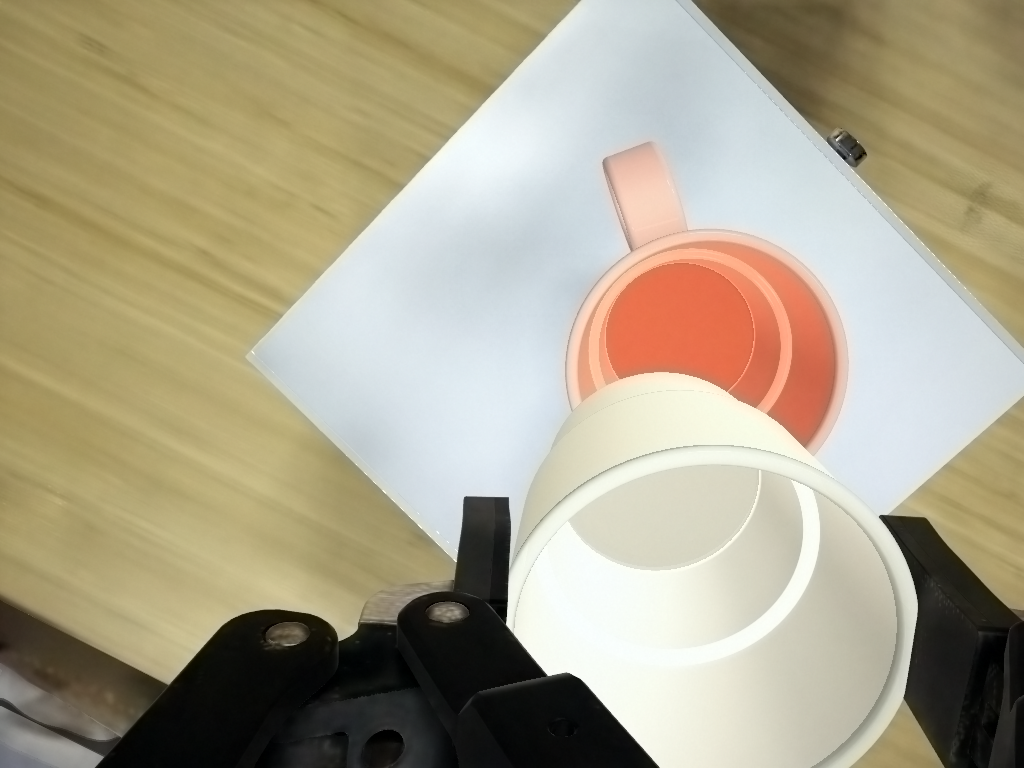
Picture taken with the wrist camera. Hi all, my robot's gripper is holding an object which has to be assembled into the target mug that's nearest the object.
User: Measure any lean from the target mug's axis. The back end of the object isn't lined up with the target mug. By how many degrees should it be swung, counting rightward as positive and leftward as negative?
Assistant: -2°
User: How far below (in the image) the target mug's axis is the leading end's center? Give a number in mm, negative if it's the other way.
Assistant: 20.3
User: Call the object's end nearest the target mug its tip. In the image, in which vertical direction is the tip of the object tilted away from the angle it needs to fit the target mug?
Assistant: Up
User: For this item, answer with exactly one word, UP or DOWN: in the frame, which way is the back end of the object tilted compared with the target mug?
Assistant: DOWN
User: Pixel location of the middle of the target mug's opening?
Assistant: [705, 371]
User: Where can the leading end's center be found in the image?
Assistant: [656, 476]
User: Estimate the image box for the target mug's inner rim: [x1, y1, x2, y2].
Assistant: [577, 241, 836, 494]
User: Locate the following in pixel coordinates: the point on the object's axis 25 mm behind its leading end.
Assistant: [671, 527]
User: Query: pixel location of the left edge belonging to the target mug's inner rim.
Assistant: [576, 369]
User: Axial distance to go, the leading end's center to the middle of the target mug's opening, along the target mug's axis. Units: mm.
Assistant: Unclear from nearly end-on: about 12 to 35 mm. A look from the side would settle it.
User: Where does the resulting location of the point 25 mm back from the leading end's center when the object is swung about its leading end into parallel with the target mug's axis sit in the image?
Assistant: [666, 510]
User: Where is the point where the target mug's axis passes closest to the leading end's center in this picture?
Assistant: [714, 382]
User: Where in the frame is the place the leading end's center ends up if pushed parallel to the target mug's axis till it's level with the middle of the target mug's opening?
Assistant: [652, 459]
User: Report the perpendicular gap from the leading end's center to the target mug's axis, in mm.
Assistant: 23.3 mm
